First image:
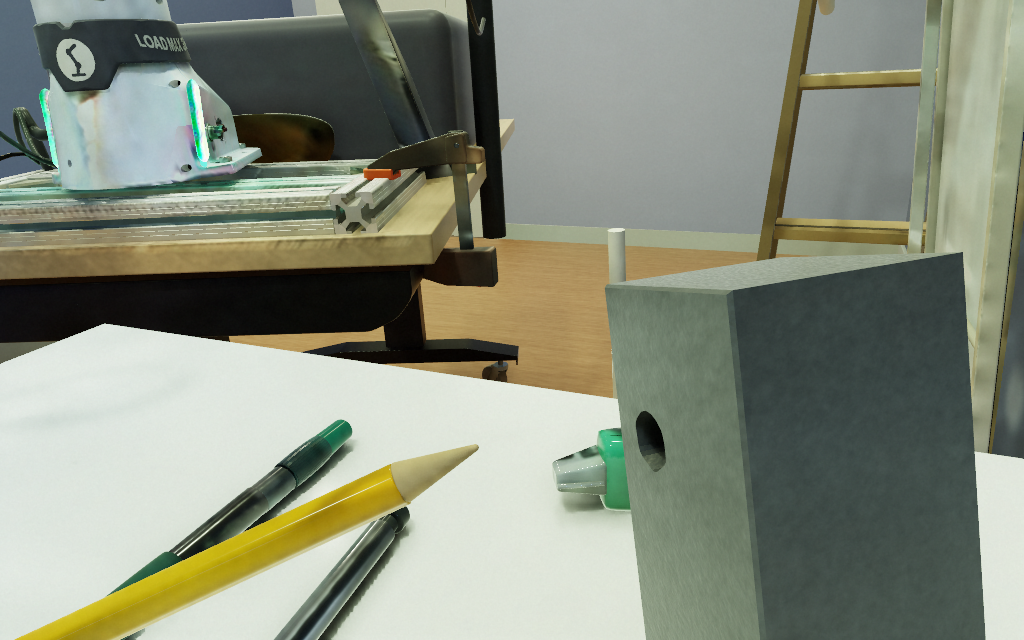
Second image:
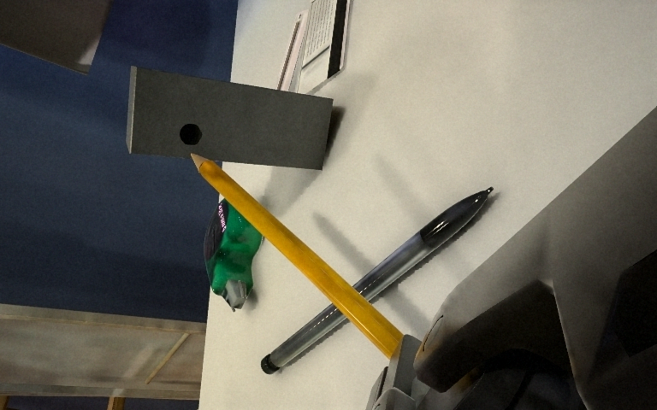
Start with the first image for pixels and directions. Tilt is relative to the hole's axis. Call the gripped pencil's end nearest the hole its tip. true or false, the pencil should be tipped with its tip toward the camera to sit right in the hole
false

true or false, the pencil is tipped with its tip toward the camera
true

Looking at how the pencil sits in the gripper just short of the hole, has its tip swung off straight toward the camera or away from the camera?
Its tip has swung 18.9° toward the camera.

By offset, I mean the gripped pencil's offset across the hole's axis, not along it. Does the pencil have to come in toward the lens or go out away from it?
in

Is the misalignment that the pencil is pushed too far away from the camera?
Yes

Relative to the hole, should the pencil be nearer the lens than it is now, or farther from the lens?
Nearer

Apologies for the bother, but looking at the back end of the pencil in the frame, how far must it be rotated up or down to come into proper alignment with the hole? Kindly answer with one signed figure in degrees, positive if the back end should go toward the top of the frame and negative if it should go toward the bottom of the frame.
+12.6°

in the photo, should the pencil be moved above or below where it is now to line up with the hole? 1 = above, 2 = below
2
